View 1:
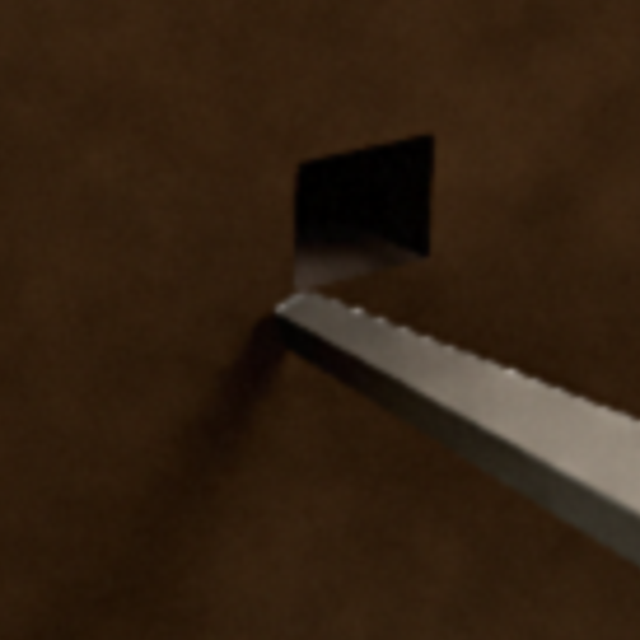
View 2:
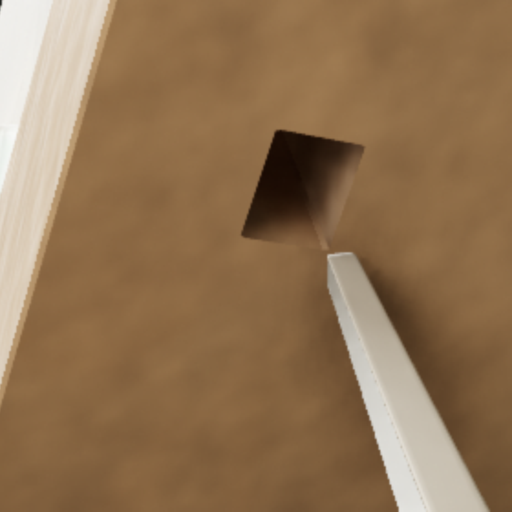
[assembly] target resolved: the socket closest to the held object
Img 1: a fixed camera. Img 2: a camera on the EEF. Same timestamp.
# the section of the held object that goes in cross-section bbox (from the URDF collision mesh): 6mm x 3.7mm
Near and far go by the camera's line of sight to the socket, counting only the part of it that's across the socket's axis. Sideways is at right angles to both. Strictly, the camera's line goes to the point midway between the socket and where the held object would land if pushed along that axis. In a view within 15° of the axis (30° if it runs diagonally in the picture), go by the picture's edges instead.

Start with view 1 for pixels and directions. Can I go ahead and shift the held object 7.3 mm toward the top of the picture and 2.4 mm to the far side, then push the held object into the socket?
No. Twist the held object 17° clockwise, as seen from its back end. Then make that move, and guide it straight in.

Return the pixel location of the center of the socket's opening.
[364, 211]

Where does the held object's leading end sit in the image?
[289, 315]

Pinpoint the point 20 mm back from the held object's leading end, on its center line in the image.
[523, 431]

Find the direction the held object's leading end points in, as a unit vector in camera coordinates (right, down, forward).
[-0.58, -0.23, 0.78]

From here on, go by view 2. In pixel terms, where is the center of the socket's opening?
[303, 191]

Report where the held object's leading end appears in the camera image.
[339, 263]

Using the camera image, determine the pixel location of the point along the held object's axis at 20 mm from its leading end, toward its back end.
[402, 417]

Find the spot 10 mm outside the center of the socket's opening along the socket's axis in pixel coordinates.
[328, 257]

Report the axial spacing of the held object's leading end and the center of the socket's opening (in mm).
0.6 mm

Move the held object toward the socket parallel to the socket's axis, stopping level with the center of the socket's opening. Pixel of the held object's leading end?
[337, 259]

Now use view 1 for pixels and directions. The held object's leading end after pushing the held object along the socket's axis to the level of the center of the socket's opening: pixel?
[283, 312]
